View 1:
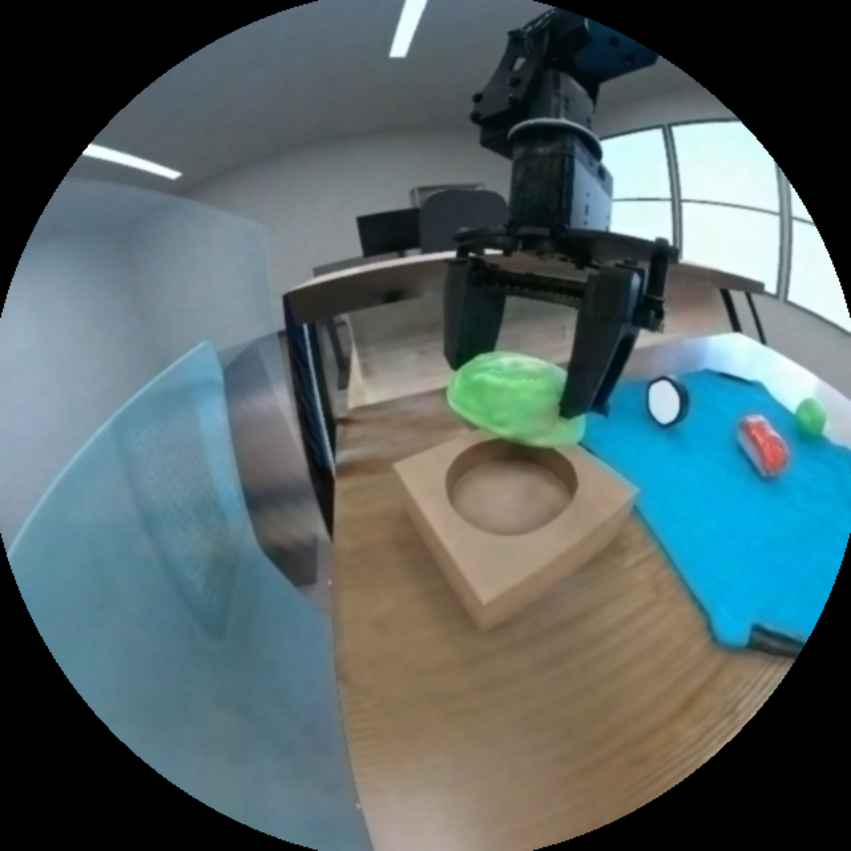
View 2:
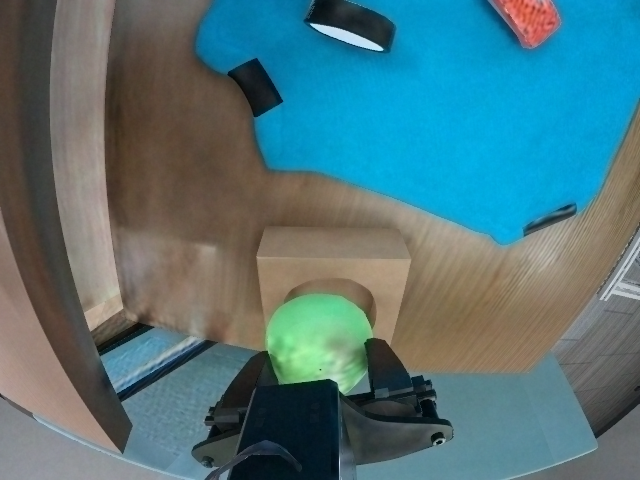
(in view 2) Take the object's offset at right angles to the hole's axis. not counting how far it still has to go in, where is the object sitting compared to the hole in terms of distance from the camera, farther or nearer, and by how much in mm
nearer, 5.7 mm

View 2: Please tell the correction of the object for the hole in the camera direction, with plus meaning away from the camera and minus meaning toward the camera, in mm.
+5.7 mm

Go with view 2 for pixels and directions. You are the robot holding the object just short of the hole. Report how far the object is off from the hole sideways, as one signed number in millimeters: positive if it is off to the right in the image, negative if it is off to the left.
-6.1 mm

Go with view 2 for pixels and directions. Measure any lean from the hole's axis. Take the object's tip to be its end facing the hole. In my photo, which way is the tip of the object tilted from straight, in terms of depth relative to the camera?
Away from the camera

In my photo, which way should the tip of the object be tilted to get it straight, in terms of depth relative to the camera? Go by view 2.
Toward the camera
